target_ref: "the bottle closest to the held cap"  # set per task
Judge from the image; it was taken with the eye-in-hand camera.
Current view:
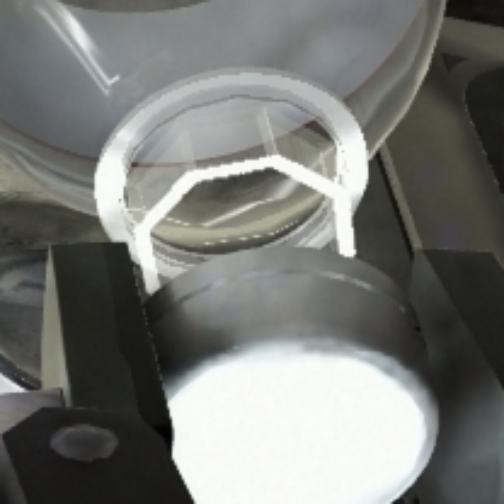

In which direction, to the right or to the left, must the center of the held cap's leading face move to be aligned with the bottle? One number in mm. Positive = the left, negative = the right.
-0.6
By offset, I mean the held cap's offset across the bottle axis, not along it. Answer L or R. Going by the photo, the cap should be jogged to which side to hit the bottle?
R
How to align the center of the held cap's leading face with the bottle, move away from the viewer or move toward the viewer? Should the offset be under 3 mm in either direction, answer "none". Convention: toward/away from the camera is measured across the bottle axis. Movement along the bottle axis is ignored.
none
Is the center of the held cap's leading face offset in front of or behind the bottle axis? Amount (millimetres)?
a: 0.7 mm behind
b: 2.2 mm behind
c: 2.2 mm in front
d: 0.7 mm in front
c
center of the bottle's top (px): [246, 243]
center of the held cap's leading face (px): [266, 356]
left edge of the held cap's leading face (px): [117, 385]
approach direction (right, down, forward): [-0.04, -0.62, 0.79]
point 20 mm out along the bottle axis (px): [281, 387]
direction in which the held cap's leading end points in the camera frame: [-0.01, -0.61, 0.79]
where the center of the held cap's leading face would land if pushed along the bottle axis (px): [236, 229]
